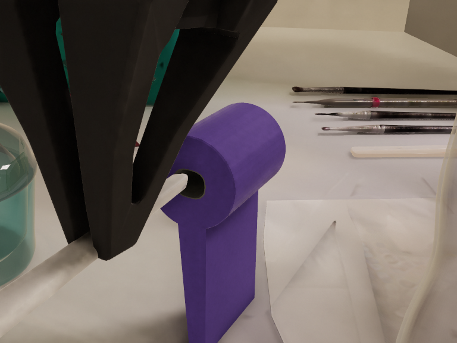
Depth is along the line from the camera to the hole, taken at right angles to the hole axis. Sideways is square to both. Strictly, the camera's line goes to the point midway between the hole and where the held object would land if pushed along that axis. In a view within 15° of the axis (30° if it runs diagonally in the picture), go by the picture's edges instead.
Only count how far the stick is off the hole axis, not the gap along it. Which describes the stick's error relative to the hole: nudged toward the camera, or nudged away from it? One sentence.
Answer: It's nudged toward the camera.
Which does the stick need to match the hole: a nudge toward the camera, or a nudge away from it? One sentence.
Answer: It needs a nudge away from the camera.
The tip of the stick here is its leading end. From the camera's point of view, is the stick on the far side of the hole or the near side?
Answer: The near side
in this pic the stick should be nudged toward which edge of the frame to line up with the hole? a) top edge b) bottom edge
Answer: b
